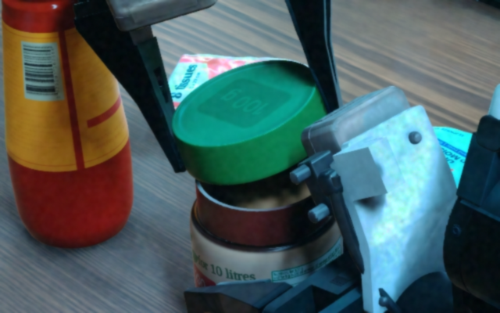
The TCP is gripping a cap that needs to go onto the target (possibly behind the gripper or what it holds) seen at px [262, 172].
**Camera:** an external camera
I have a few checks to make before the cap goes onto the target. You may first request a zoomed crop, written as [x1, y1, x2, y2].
[90, 0, 370, 280]
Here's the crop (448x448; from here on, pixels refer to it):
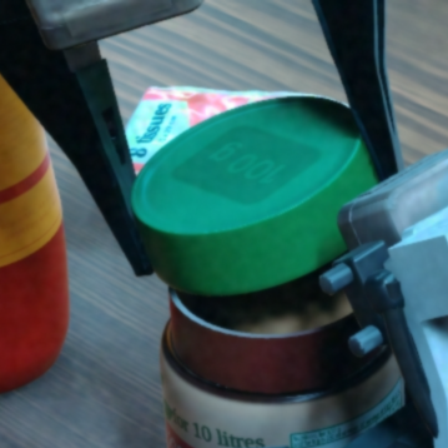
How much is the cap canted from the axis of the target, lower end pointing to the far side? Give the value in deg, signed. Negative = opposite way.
-1
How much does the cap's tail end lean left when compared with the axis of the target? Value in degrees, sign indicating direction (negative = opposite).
15
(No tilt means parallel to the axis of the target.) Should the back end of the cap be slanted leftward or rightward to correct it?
It should be slanted rightward.
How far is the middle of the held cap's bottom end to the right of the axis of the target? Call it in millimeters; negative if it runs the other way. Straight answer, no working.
-1
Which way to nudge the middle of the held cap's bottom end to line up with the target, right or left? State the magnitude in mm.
right, 1 mm
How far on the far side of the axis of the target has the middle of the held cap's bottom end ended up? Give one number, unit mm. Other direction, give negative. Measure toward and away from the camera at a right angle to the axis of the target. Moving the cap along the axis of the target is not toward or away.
12
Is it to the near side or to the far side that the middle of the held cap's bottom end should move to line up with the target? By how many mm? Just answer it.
near side, 12 mm
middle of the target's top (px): [276, 275]
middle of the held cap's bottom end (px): [267, 222]
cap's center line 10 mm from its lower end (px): [256, 192]
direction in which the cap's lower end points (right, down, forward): [0.31, 0.81, 0.50]
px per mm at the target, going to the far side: 2.0
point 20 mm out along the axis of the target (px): [272, 212]
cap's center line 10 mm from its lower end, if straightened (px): [265, 191]
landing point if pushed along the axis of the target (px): [269, 253]
